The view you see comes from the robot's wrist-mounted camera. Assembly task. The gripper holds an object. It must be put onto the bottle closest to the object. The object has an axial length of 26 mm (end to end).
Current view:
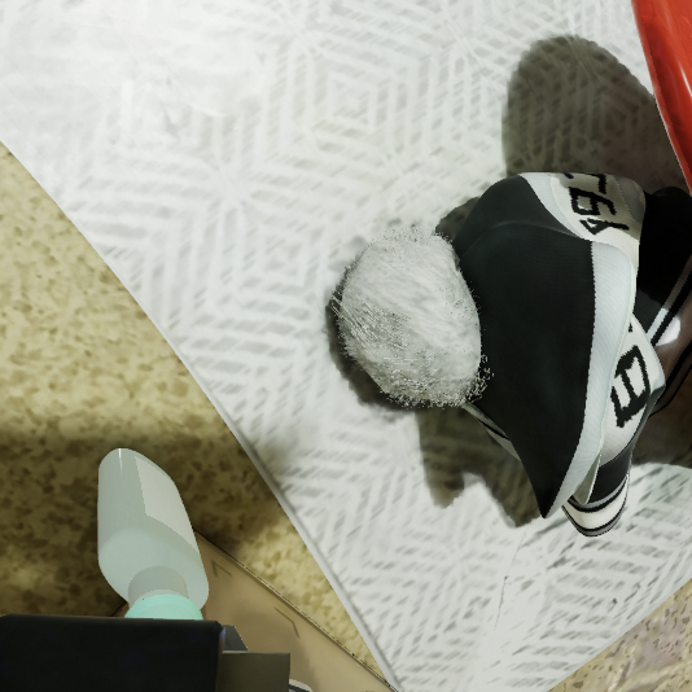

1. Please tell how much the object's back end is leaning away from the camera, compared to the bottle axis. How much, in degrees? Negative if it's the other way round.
9.0
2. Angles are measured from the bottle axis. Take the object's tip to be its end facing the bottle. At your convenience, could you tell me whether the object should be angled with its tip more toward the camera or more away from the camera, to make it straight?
Away
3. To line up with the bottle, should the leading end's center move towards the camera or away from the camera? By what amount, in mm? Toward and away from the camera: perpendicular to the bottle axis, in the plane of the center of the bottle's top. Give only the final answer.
0 mm
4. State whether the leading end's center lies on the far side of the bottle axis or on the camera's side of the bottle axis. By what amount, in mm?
0 mm
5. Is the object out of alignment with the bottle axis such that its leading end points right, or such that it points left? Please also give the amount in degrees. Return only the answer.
left, 0.7 degrees
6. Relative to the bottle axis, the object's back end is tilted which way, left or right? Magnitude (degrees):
right, 0.7 degrees
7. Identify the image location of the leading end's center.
(162, 624)
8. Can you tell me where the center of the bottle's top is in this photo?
(161, 615)
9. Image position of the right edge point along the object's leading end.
(202, 617)
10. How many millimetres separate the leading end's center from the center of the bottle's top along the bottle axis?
4 mm
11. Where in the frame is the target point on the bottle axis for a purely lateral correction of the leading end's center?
(162, 623)
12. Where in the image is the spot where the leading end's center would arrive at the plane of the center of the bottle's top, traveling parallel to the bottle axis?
(161, 616)
